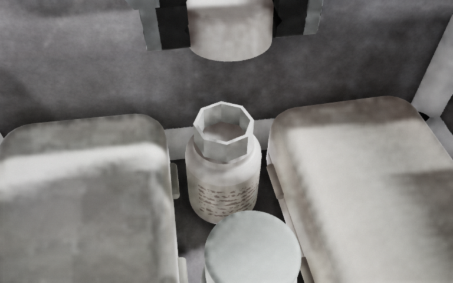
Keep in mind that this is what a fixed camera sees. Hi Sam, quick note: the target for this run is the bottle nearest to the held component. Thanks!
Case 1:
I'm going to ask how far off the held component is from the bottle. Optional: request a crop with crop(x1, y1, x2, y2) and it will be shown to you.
crop(90, 0, 310, 220)
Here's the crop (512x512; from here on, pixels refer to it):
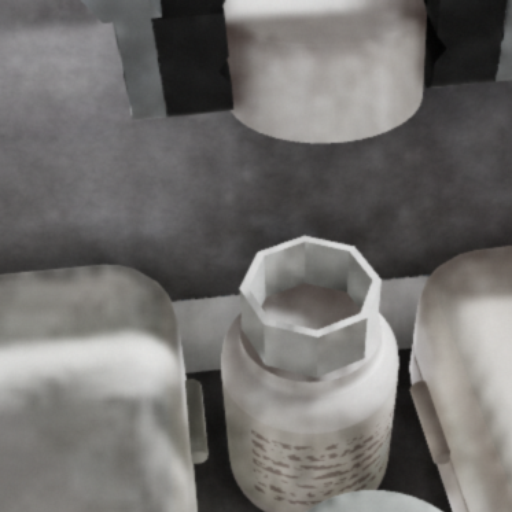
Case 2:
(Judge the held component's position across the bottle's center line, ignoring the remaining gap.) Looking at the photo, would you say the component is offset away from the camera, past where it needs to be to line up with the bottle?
Yes
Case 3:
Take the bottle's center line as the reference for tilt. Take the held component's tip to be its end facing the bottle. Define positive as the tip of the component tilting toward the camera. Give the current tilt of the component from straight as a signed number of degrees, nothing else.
7.6
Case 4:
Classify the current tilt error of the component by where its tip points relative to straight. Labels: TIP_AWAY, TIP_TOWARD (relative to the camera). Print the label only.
TIP_TOWARD
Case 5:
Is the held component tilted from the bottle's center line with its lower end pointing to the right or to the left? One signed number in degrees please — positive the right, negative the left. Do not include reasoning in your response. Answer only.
2.1
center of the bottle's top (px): (311, 284)
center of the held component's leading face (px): (324, 95)
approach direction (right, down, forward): [-0.01, 0.67, 0.74]
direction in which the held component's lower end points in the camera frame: [0.02, 0.76, 0.65]
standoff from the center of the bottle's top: 33 mm
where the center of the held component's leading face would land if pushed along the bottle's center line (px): (321, 253)
